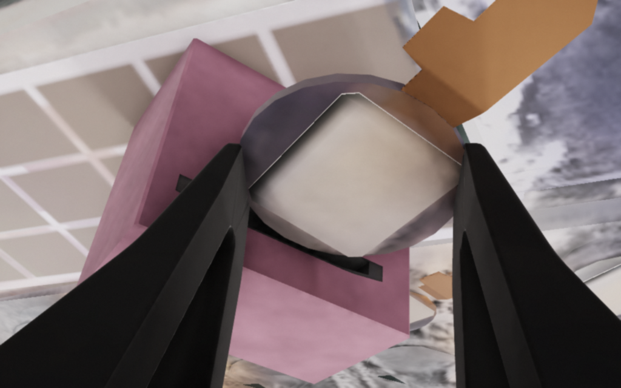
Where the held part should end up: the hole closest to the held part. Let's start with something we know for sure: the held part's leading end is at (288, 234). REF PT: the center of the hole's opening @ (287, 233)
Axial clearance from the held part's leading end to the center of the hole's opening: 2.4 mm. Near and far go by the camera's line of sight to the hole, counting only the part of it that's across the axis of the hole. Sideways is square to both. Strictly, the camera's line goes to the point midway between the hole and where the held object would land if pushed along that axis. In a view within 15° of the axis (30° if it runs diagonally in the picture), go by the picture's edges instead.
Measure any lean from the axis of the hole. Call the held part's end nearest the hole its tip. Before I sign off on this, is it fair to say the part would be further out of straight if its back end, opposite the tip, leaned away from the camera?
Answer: Yes
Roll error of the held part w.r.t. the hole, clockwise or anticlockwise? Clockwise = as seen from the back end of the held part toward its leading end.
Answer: Clockwise
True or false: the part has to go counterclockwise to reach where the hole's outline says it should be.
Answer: True.
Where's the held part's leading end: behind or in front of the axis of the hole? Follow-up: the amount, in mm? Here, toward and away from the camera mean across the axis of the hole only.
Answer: 2.2 mm in front
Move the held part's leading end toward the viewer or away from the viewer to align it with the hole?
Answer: Away
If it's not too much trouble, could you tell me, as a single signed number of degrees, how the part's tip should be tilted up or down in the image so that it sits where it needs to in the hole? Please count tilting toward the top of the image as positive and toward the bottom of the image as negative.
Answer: +2.9°
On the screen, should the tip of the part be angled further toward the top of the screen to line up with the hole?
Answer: Yes
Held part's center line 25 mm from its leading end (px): (364, 164)
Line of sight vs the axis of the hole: 42.7 deg
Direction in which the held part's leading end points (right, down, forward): [-0.56, 0.54, 0.63]
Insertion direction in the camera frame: [-0.55, 0.47, 0.69]
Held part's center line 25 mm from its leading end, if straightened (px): (363, 173)
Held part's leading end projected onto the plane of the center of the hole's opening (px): (281, 239)
